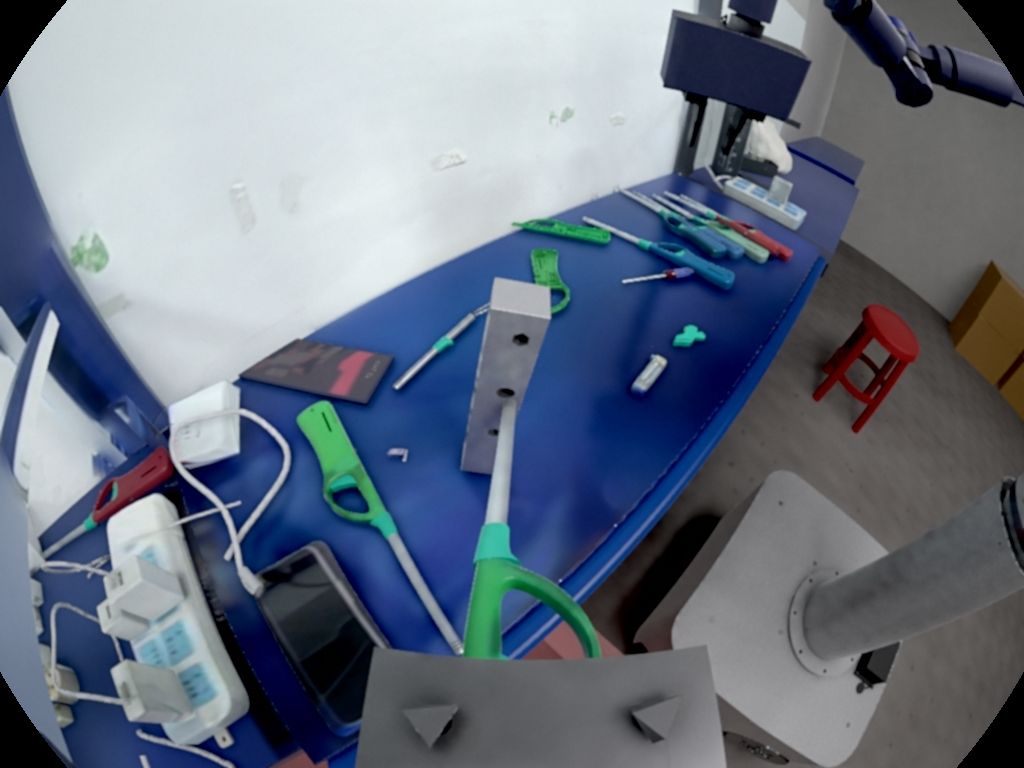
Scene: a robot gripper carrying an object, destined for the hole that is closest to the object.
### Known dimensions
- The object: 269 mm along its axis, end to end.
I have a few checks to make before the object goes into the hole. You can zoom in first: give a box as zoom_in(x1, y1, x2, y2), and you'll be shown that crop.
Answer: zoom_in(450, 370, 550, 470)
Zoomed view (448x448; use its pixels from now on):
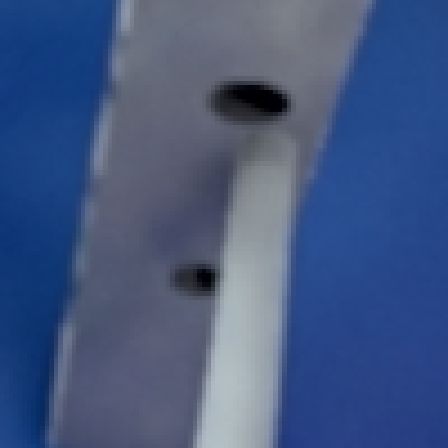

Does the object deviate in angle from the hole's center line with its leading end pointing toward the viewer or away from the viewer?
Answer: Away

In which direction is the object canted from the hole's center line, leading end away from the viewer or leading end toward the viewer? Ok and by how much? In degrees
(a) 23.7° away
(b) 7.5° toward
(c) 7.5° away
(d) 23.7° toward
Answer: a

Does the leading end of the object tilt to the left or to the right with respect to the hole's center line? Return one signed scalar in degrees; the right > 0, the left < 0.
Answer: 0.0

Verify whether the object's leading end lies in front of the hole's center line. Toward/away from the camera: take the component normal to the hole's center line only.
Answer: No

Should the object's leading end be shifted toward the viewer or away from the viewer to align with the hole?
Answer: Toward

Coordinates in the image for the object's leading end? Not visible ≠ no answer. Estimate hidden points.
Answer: (268, 146)

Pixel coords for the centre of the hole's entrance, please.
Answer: (250, 102)

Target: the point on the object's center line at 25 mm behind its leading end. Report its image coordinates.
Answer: (263, 240)

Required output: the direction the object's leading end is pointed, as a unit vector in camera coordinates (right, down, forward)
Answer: [0.02, -0.45, 0.89]

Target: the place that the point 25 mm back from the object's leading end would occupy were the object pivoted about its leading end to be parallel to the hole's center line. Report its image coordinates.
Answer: (259, 296)
